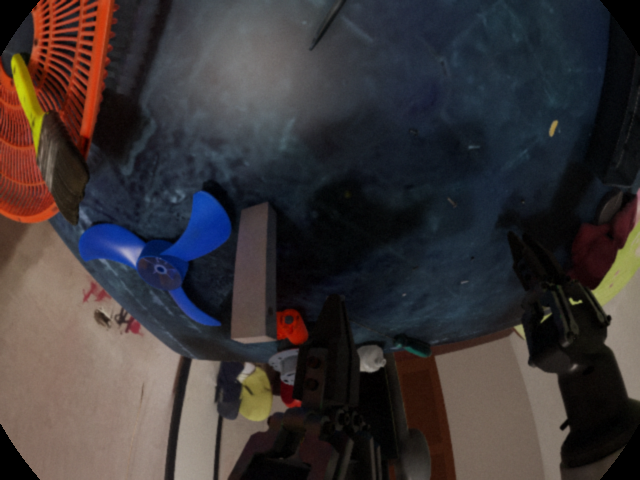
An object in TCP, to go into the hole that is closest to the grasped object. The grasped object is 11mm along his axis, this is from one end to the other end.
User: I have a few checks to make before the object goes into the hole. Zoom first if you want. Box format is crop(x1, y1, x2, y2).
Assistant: crop(250, 260, 360, 370)
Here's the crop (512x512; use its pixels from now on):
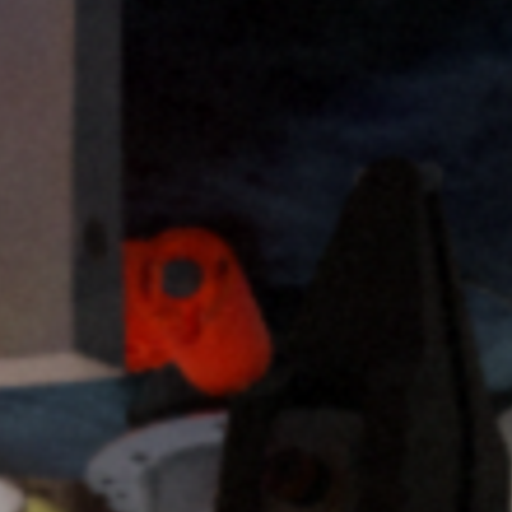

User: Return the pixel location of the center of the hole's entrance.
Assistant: (96, 241)

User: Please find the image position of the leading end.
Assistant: (356, 197)

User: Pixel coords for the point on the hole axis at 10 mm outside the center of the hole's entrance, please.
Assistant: (167, 230)

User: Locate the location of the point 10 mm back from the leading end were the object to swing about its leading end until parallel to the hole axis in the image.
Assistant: (436, 182)

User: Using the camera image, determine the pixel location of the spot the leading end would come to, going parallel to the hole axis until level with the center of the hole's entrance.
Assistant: (101, 239)

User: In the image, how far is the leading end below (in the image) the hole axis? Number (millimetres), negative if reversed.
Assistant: -0.1

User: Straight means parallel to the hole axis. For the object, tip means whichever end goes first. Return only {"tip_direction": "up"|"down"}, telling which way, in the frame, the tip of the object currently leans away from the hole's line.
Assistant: {"tip_direction": "down"}

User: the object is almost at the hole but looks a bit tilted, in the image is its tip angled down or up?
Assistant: its tip is angled down.
